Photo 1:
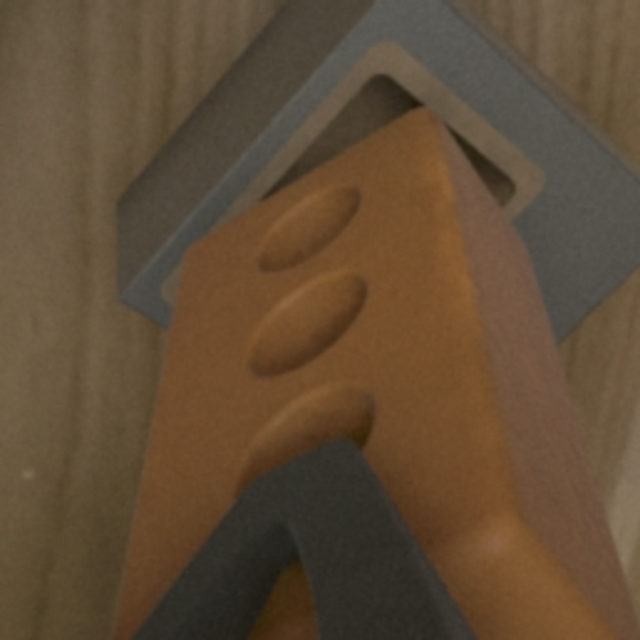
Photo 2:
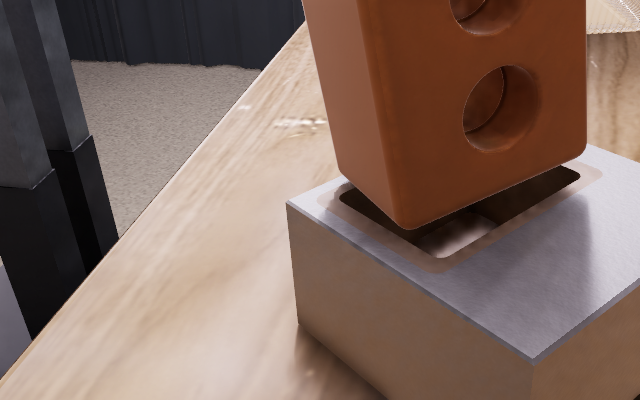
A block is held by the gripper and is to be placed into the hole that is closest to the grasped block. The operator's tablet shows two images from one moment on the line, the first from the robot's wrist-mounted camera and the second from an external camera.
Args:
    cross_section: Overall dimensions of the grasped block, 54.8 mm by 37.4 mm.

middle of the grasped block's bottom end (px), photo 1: [357, 247]
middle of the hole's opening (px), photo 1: [356, 235]
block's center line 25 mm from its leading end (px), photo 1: [361, 318]
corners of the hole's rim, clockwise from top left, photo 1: [379, 66], [522, 187], [336, 379], [185, 284]
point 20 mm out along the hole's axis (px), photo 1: [374, 286]
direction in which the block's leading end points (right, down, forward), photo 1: [-0.11, -0.57, 0.81]
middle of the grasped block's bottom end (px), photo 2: [458, 167]
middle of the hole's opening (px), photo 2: [460, 186]
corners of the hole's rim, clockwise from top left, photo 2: [334, 197], [475, 130], [585, 175], [440, 261]
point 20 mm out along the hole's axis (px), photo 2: [463, 118]
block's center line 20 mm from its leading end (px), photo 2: [451, 98]
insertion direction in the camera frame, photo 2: [0.06, 0.85, 0.53]
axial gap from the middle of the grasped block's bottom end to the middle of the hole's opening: 5.5 mm
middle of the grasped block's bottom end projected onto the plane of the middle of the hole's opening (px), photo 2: [458, 185]
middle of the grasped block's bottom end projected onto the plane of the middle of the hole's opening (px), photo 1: [353, 233]
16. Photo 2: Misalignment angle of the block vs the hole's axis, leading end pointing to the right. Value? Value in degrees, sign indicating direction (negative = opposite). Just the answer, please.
8
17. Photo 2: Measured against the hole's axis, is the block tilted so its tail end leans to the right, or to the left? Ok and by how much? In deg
8 deg left
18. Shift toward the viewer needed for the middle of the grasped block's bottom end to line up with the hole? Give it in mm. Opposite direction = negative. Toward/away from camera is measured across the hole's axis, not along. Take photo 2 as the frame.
0.5
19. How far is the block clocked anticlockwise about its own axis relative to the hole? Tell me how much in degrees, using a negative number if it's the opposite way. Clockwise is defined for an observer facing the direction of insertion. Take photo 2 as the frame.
-14
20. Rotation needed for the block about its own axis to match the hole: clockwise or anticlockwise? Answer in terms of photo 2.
anticlockwise
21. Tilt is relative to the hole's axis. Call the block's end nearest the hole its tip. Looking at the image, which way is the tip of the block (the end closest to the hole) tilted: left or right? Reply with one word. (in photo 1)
right
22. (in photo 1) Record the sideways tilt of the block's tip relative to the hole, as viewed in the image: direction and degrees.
Right, 8°
